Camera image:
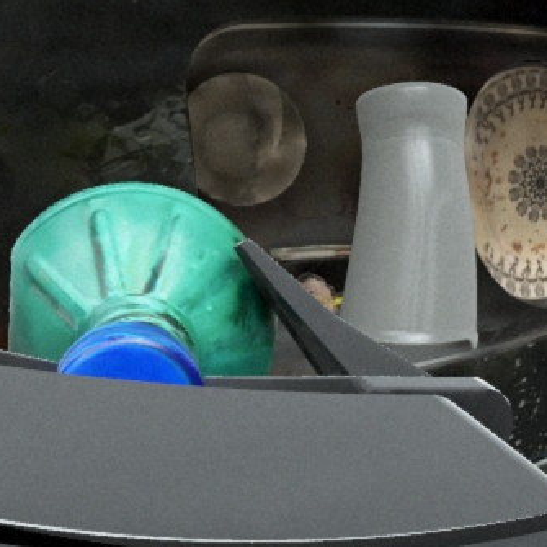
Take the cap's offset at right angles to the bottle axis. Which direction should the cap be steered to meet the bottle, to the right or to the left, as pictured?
It should be steered to the right.
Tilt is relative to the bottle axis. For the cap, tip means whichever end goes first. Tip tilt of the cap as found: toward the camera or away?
As found, the tip is tilted 5.0° away from the camera.
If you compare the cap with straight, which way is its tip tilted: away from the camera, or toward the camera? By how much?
Away from the camera, 5.0 degrees
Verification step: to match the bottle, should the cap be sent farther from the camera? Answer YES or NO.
NO
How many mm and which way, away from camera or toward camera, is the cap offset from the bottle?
3.7 mm away from the camera.
